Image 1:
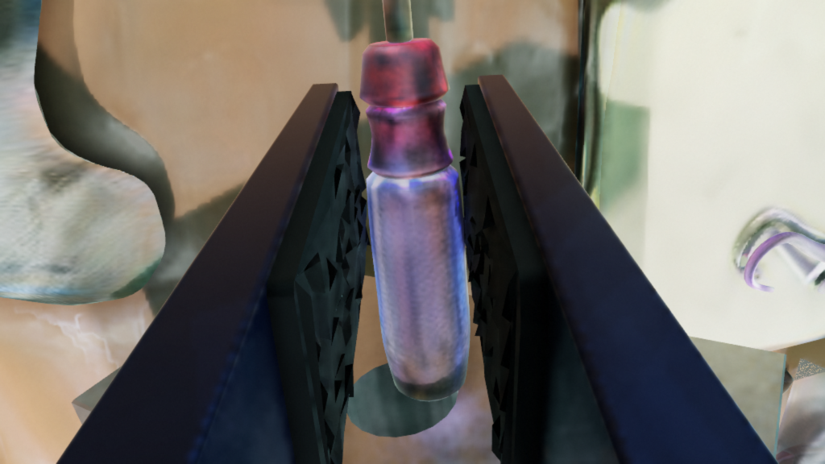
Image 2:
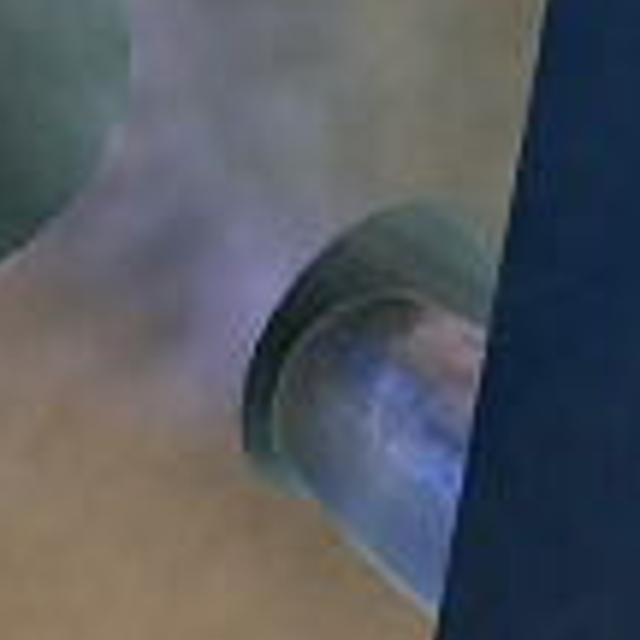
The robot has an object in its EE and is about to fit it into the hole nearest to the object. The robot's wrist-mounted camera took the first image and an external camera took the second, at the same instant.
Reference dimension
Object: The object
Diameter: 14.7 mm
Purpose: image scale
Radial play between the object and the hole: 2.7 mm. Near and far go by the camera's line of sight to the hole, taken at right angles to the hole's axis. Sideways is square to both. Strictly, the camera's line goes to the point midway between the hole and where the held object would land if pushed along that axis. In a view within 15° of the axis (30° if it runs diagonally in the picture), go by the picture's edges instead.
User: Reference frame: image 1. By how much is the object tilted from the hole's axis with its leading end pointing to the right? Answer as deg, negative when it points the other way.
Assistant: -4
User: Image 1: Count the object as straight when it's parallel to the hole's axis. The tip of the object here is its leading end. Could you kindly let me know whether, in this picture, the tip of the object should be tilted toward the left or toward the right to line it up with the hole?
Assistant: The tip should be tilted toward the right.
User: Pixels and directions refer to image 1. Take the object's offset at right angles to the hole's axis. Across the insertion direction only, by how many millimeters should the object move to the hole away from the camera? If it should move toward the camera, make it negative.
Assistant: +2.1 mm
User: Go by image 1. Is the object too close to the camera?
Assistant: Yes.
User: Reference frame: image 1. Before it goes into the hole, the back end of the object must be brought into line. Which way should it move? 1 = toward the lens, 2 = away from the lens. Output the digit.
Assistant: 1
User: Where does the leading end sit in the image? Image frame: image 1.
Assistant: [430, 383]
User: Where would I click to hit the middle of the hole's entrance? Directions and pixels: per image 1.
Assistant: [401, 395]
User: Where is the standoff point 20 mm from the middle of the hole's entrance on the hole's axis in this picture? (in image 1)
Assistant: [383, 300]
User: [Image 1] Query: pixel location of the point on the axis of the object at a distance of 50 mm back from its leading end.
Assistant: [404, 91]
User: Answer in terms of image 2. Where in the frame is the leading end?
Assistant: [343, 368]
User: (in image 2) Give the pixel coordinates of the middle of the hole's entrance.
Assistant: [370, 351]
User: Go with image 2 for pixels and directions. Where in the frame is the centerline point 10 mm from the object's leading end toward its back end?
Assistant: [451, 459]
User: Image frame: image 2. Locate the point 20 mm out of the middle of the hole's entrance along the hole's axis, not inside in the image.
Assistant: [606, 508]
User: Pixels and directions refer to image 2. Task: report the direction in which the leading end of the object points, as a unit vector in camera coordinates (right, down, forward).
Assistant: [-0.69, -0.51, 0.51]
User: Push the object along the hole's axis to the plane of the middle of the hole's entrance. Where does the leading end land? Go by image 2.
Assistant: [307, 344]
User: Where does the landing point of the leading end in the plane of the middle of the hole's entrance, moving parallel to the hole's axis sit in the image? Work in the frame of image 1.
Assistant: [432, 397]
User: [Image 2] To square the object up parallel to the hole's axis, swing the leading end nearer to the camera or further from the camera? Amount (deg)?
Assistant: Nearer, 1°
